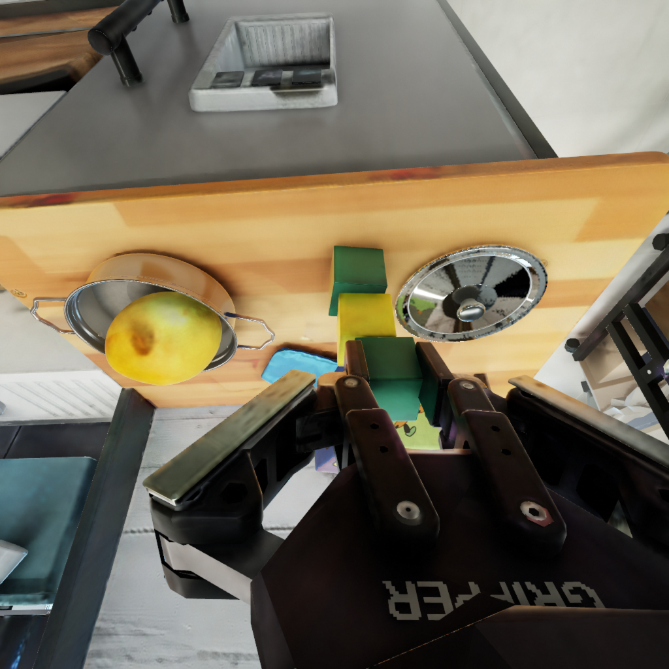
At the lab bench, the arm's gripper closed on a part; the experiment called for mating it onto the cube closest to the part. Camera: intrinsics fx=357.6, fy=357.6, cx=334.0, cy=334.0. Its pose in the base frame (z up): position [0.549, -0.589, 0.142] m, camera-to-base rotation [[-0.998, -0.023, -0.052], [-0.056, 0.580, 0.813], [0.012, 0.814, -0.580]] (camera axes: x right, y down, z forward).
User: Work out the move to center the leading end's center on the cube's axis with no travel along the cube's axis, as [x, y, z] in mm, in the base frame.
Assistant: [7.3, 4.6, 0.0]
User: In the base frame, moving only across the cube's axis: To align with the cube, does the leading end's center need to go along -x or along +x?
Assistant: +x
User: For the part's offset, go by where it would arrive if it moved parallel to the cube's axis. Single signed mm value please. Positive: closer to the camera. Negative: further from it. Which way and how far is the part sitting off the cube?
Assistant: 3.1
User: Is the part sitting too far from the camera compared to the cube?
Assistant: No
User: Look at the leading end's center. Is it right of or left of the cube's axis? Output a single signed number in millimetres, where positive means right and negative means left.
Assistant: 8.0
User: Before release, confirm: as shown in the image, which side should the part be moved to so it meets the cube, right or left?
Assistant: Left
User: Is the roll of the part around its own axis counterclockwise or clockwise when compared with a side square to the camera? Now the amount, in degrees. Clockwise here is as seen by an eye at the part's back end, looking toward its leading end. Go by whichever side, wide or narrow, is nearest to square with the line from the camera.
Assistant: clockwise, 13°
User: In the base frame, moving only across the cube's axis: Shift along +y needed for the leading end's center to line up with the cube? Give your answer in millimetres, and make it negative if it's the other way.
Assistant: 4.6
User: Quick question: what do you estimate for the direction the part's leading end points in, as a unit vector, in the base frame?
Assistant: [0.00, 0.28, -0.96]
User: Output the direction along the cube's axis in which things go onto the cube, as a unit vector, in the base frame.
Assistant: [0.00, 0.00, -1.00]
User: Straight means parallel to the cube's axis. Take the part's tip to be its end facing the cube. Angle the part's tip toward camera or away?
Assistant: toward
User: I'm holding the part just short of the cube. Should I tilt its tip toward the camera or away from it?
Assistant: Toward the camera.
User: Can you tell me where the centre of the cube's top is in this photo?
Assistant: (365, 352)
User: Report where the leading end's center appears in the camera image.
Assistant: (381, 358)
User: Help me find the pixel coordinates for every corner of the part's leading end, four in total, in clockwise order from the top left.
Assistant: (354, 336), (413, 336), (405, 377), (352, 378)
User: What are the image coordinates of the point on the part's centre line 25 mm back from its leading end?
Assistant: (388, 394)
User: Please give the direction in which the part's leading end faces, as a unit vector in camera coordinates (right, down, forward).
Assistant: [-0.03, -0.62, 0.78]
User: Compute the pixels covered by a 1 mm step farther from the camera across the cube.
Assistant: 1.0
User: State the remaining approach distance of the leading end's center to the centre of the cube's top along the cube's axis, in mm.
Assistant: 6.3 mm
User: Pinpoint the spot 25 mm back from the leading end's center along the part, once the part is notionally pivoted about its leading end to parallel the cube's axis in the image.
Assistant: (386, 403)
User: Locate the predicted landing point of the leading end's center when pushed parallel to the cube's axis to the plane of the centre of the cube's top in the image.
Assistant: (380, 348)
